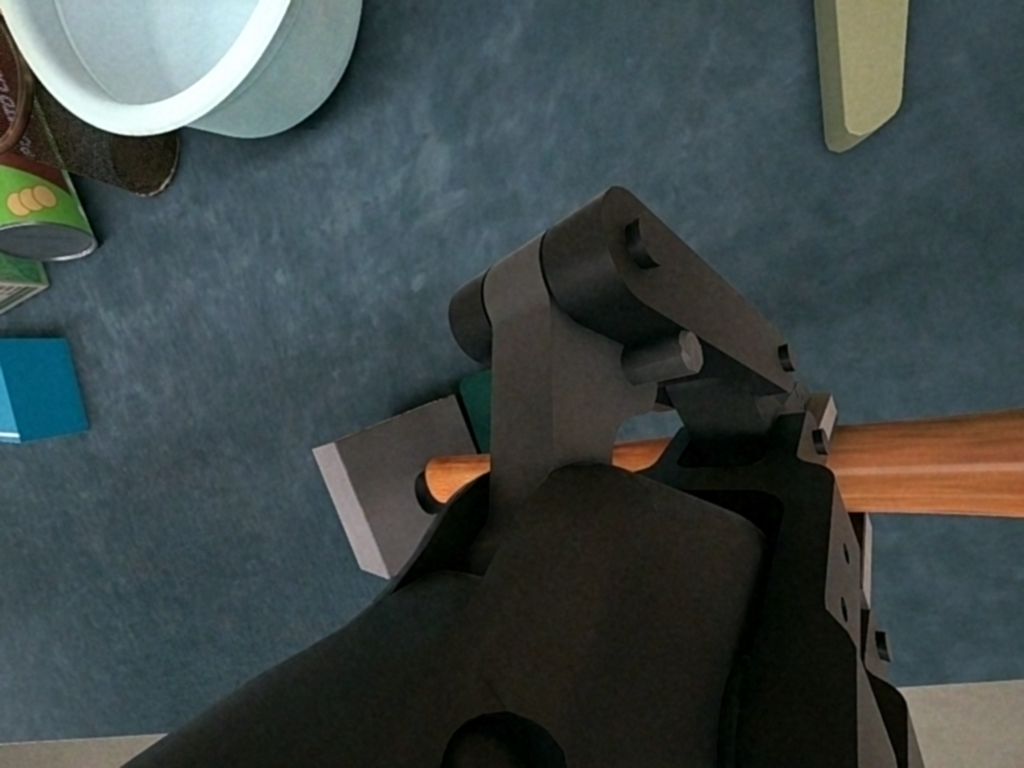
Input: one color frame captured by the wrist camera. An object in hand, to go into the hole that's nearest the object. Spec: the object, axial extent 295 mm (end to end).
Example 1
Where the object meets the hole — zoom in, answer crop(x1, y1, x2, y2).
crop(370, 400, 480, 510)
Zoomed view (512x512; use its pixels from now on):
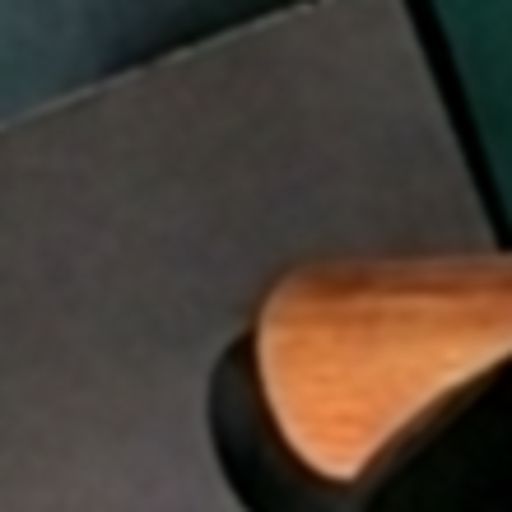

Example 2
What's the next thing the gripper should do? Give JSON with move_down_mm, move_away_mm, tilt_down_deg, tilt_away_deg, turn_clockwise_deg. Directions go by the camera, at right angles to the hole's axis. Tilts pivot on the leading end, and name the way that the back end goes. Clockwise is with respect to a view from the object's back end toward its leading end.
{"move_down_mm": 7.7, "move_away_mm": 4.3, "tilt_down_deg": 0, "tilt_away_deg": -1, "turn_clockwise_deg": 0}
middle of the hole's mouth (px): [281, 428]
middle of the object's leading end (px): [325, 369]
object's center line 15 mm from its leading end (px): [389, 367]
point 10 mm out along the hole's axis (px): [318, 428]
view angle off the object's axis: 32°
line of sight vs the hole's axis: 30°
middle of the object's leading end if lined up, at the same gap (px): [353, 427]
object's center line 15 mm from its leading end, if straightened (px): [387, 366]
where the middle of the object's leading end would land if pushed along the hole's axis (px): [255, 373]
